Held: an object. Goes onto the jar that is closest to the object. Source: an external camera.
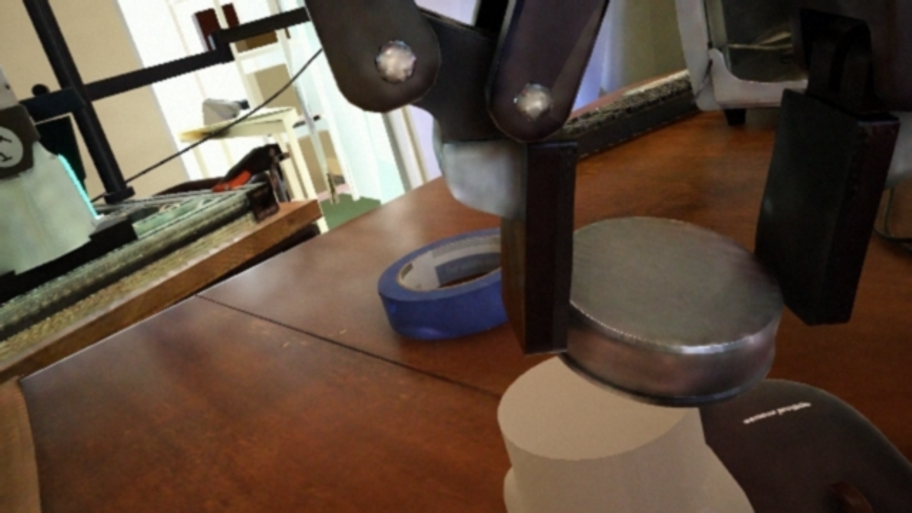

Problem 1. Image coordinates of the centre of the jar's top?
(591, 395)
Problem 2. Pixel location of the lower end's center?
(653, 325)
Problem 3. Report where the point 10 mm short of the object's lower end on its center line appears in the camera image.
(662, 283)
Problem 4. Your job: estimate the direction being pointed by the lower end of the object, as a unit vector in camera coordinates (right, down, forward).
[-0.01, 0.83, 0.55]
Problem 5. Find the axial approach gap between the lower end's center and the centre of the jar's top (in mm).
8.9 mm
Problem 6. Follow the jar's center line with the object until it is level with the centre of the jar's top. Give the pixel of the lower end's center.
(661, 365)
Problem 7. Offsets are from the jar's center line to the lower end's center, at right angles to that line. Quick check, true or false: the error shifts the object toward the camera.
False
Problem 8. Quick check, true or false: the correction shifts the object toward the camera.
True
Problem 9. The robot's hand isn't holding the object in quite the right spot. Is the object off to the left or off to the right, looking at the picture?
It's off to the right.
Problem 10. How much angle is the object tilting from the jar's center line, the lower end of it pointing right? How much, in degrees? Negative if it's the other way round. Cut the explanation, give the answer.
-17
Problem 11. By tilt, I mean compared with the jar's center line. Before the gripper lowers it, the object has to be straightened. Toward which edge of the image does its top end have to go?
Left
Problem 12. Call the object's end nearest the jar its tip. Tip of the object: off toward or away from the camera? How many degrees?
Away, 12°
